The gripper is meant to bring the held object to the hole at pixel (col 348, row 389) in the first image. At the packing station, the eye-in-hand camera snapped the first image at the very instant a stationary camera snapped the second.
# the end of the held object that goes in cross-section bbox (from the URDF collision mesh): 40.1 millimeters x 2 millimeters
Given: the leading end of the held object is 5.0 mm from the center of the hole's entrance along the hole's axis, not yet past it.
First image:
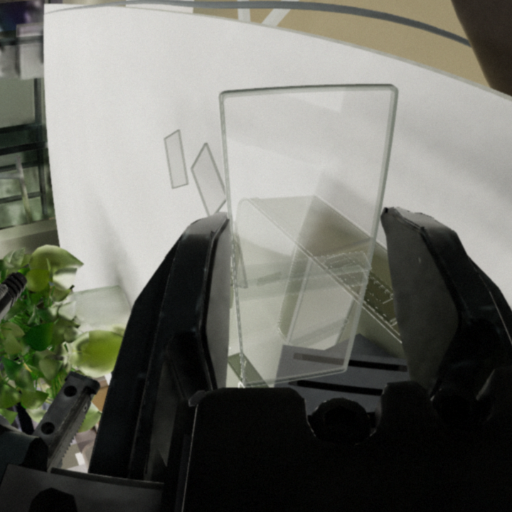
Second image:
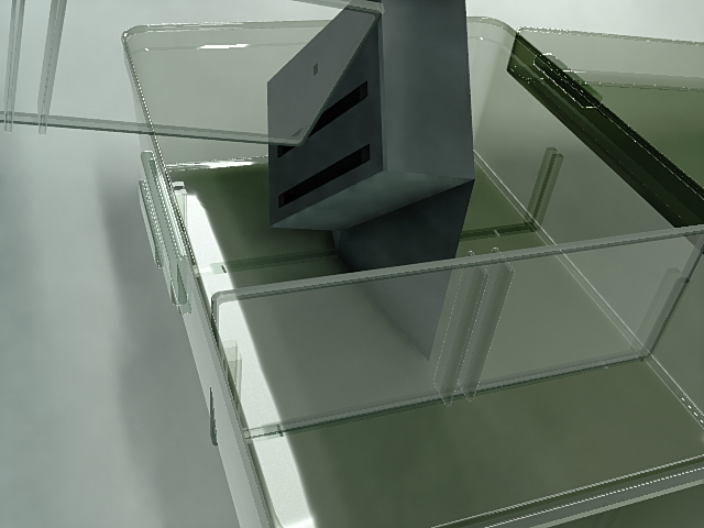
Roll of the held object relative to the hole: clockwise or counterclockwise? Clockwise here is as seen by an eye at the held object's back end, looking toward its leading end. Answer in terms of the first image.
Counterclockwise
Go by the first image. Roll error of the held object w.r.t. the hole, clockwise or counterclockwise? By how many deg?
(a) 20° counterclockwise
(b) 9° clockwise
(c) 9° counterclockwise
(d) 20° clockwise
a
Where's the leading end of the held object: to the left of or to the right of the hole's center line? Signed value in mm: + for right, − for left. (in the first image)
-21.2
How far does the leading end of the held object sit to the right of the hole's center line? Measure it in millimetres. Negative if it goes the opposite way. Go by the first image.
-21.2
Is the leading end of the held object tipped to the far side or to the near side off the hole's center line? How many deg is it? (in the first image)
Near side, 1°
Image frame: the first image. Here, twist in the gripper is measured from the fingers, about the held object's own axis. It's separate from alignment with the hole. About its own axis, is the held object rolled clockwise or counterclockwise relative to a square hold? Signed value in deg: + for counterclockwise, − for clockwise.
10
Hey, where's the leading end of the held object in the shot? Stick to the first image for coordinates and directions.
[295, 378]
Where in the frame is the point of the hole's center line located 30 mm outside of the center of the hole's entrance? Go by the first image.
[362, 345]
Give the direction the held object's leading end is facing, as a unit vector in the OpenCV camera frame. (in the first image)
[0.04, 0.79, 0.61]
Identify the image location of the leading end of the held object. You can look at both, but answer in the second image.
[338, 82]
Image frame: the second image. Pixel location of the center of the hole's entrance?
[317, 124]
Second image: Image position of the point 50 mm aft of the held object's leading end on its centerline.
[63, 48]
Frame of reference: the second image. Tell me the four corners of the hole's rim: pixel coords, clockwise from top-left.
[282, 142], [359, 87], [359, 100], [282, 154]
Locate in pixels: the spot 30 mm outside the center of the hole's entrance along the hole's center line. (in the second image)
[181, 107]
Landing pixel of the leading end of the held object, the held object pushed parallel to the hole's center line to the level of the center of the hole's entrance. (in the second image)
[361, 86]
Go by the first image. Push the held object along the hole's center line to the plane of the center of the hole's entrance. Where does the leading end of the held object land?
[294, 385]
